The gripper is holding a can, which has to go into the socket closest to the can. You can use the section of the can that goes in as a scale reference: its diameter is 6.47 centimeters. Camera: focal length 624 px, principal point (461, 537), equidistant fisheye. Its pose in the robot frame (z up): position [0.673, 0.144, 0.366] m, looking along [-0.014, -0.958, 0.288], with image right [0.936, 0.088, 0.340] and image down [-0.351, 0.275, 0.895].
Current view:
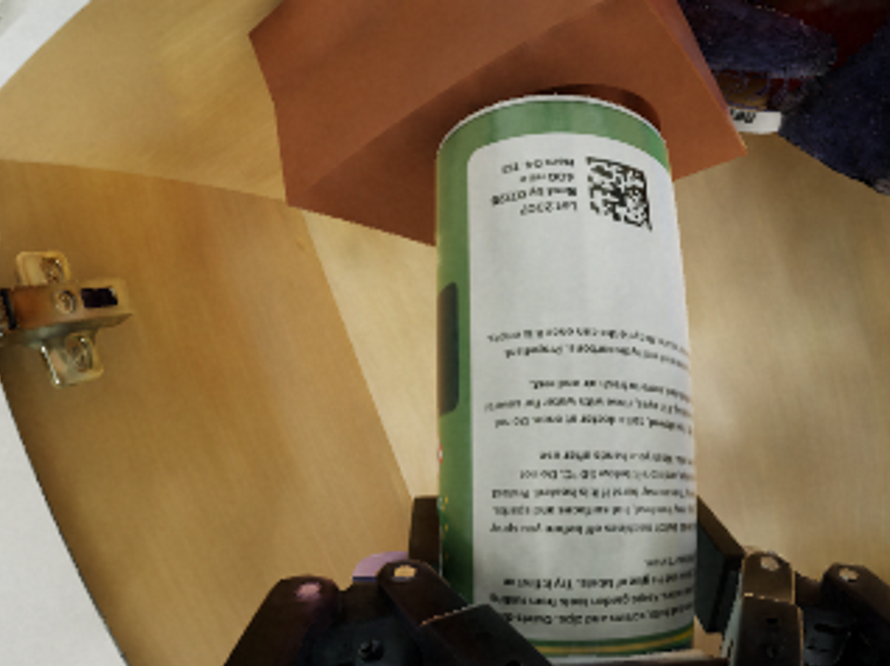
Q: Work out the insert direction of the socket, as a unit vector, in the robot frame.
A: [0.15, -0.27, -0.95]
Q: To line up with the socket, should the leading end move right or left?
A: Right
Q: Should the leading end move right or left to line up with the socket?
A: Right
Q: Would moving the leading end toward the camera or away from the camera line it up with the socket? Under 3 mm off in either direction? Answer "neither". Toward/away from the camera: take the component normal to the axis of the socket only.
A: Away
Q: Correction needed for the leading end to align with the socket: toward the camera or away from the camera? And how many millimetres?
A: Away, 14 mm
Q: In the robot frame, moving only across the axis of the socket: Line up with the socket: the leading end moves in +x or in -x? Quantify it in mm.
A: +x, 5 mm
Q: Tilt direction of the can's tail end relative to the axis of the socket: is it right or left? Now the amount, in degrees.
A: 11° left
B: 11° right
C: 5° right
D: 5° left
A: A
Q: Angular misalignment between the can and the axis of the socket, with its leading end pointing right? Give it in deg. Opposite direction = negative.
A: 11
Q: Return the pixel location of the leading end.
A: (552, 157)
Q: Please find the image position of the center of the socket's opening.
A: (555, 151)
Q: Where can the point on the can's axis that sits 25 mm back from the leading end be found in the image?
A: (557, 233)
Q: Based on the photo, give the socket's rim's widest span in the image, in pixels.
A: 219 px
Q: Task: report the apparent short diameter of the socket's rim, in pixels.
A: 110 px
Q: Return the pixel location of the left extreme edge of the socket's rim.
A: (452, 182)
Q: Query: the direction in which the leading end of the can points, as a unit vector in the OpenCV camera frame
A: [-0.01, -1.00, -0.04]
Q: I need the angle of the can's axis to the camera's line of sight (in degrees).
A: 58°
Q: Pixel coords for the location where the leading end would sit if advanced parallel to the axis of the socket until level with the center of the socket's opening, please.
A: (542, 129)
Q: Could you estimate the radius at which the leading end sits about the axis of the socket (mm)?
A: 14 mm
